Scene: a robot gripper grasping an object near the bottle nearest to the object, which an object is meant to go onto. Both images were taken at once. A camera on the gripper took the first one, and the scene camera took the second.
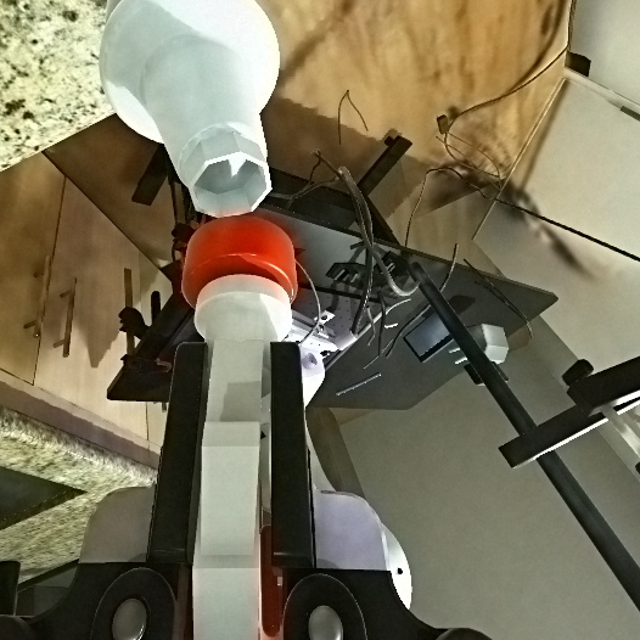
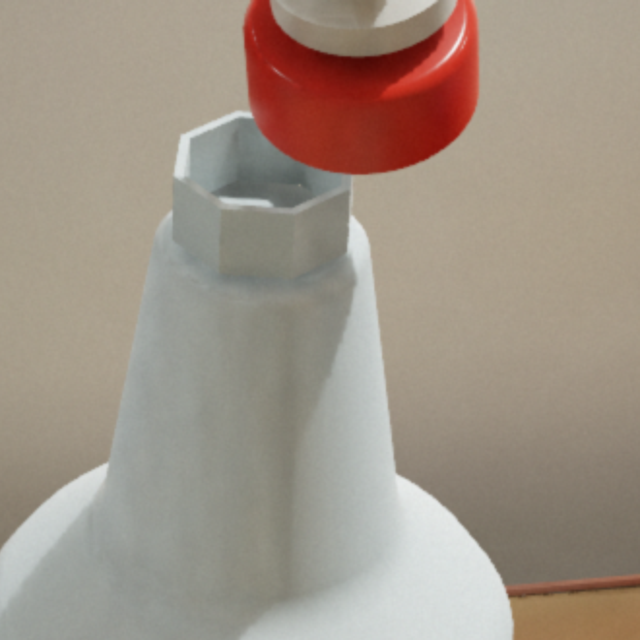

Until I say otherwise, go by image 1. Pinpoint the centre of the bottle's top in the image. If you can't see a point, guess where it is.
[230, 187]

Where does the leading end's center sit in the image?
[240, 254]

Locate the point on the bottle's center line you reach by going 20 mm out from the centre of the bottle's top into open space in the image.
[245, 232]

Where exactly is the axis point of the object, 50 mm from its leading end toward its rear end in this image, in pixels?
[235, 430]

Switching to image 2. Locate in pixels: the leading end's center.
[363, 89]

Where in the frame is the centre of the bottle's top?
[265, 162]

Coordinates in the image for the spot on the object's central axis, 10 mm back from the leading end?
[361, 40]

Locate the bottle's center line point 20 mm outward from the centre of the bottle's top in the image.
[269, 45]

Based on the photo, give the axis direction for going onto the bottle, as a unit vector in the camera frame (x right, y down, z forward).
[-0.04, 0.80, 0.59]

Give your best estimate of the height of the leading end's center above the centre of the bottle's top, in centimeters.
1.56 cm

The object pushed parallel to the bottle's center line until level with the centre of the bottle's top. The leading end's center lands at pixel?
[358, 180]

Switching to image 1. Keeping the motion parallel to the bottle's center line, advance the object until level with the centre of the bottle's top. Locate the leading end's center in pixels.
[230, 219]

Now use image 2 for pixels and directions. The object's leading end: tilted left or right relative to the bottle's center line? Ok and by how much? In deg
right, 5°

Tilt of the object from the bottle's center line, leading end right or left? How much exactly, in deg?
right, 5°

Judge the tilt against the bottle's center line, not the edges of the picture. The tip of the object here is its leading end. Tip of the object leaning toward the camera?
No

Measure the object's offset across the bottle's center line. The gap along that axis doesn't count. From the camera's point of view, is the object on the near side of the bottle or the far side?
The near side.

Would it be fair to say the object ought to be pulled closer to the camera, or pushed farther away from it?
pushed

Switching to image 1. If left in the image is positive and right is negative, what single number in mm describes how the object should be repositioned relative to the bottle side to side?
-3.3 mm
